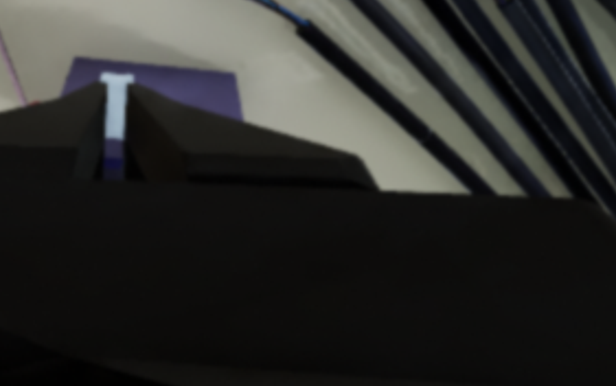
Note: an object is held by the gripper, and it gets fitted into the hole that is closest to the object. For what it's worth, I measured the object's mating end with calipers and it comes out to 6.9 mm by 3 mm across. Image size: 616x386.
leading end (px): [114, 137]
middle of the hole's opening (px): [103, 162]
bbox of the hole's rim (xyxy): [83, 154, 122, 169]
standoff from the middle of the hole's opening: 7.1 mm
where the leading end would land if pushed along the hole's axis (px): [111, 166]
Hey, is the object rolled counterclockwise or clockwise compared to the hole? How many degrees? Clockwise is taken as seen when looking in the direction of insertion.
Unclear from this view: somewhere between 14° clockwise and 15° counterclockwise. I'd look again from closer, or from another side.
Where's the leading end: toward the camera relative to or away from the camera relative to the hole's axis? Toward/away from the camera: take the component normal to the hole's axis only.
toward
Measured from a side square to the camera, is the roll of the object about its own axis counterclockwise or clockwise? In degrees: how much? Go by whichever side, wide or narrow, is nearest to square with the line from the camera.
Can't tell exactly from this view: somewhere between 22° clockwise and 7° counterclockwise. I'd look again from closer, or from another side.
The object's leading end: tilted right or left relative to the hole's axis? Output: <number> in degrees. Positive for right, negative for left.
0
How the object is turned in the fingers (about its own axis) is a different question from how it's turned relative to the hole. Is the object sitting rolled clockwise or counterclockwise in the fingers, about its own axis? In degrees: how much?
Unclear from this view: somewhere between 14° clockwise and 16° counterclockwise. I'd look again from closer, or from another side.
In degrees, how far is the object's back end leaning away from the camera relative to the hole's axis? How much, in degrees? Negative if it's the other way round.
0
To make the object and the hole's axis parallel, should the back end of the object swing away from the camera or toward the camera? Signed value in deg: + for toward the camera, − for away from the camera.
0
